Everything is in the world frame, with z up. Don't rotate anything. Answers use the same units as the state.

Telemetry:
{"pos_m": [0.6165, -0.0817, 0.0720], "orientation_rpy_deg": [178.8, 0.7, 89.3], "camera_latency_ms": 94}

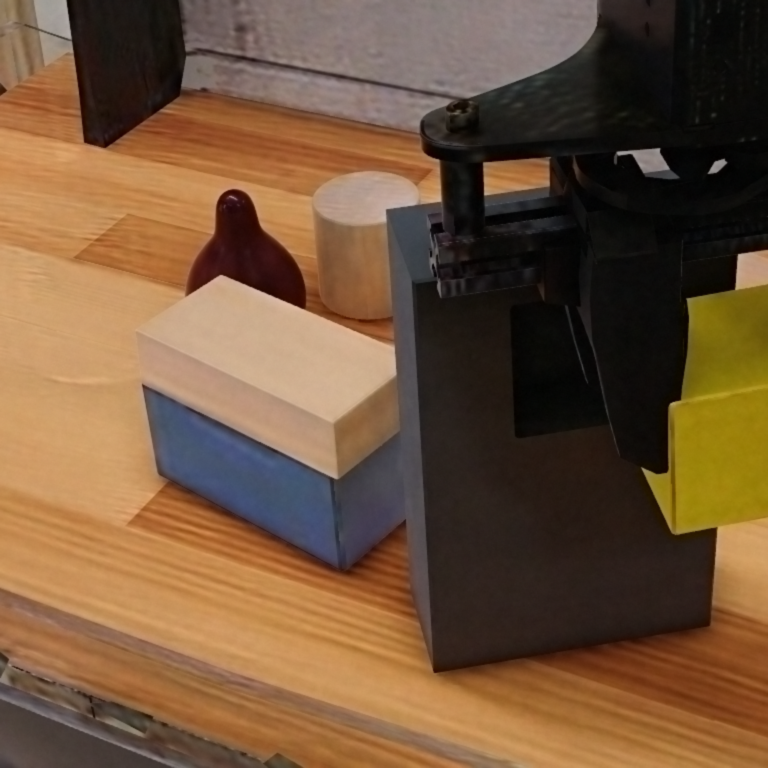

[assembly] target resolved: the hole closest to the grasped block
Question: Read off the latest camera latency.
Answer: 94 ms
